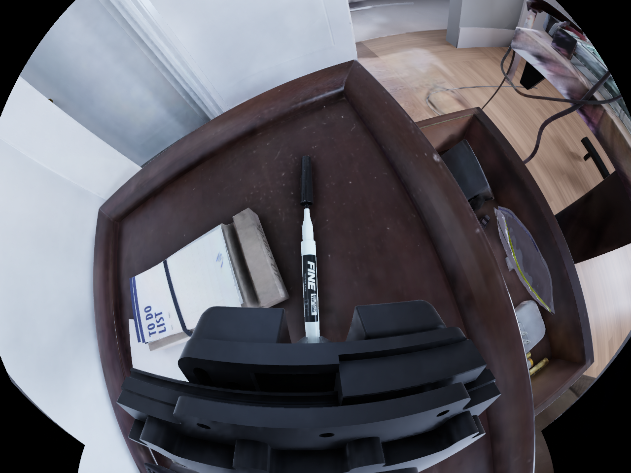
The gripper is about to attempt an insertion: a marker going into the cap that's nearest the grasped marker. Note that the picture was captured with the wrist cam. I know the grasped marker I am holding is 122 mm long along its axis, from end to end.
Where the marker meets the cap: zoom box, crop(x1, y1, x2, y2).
crop(260, 170, 360, 270)
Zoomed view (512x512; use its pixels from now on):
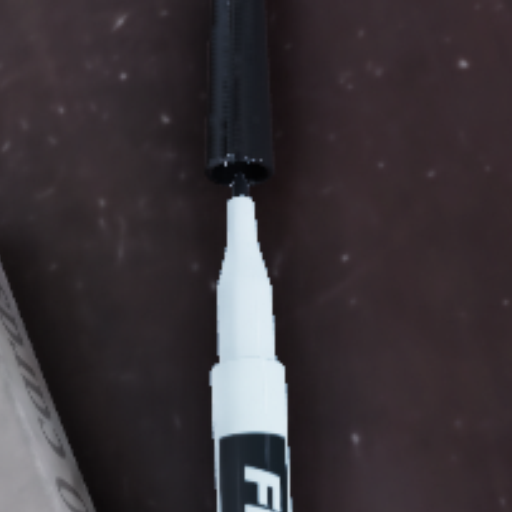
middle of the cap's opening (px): (239, 174)
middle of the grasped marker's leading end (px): (239, 172)
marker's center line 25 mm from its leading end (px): (245, 317)
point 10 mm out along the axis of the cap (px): (240, 231)
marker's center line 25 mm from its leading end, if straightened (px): (241, 321)
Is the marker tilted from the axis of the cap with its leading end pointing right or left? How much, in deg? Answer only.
1° left
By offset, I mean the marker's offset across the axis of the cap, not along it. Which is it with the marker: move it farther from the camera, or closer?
Move it farther from the camera, 2 mm.
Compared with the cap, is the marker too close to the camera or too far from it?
Too close
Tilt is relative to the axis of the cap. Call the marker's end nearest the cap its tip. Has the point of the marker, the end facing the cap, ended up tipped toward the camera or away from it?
Away from it
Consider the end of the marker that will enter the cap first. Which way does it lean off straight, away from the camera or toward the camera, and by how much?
Away from the camera, 4°
